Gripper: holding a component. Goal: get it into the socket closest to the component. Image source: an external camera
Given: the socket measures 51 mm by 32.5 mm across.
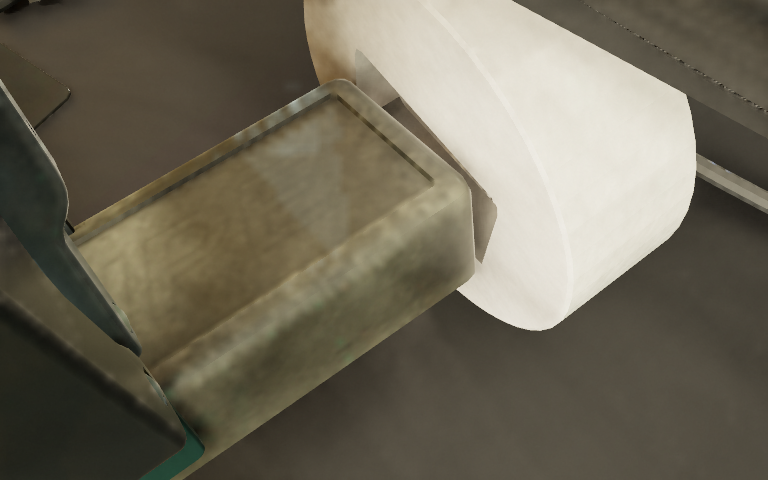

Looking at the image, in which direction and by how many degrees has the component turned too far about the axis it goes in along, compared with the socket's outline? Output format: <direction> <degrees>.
counterclockwise 16
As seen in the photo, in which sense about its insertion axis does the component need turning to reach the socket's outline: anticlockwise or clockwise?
clockwise
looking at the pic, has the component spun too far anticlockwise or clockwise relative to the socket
anticlockwise
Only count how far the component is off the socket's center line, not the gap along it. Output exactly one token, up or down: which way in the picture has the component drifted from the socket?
down
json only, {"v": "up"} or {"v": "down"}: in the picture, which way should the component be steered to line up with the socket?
{"v": "up"}
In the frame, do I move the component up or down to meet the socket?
up
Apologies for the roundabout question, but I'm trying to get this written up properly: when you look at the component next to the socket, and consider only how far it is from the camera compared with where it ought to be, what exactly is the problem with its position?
It's too far from the camera
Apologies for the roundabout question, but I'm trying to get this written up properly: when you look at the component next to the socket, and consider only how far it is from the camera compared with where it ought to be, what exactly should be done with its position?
Move it closer to the camera
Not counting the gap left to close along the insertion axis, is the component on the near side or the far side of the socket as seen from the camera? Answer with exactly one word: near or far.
far
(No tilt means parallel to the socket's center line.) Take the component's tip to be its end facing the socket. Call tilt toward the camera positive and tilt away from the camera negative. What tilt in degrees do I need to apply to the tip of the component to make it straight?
+2°
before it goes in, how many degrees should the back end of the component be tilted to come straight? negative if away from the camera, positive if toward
-2°
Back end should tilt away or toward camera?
away
